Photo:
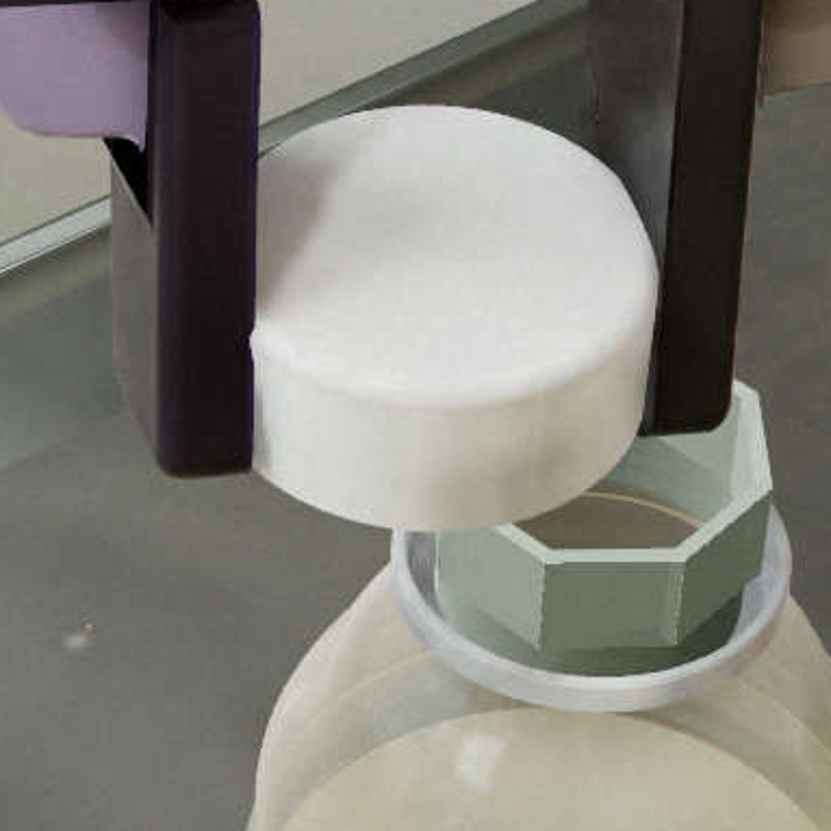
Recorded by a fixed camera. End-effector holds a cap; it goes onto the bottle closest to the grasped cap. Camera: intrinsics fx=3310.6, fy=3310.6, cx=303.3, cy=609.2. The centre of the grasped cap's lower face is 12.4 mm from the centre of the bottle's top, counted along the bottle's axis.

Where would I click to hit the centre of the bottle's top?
x=603, y=440

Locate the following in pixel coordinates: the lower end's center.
x=426, y=377

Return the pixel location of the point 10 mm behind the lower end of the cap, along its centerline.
x=432, y=280

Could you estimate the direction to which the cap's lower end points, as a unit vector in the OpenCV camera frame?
[-0.02, 0.68, 0.74]

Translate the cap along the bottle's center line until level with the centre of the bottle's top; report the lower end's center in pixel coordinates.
x=420, y=489

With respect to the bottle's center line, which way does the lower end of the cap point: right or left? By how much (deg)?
0°

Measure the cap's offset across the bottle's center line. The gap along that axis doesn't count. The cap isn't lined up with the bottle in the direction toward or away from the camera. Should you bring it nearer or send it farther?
Farther

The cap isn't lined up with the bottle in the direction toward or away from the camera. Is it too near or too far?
Too near

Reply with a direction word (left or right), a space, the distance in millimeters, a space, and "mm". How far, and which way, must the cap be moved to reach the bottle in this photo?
right 14.4 mm
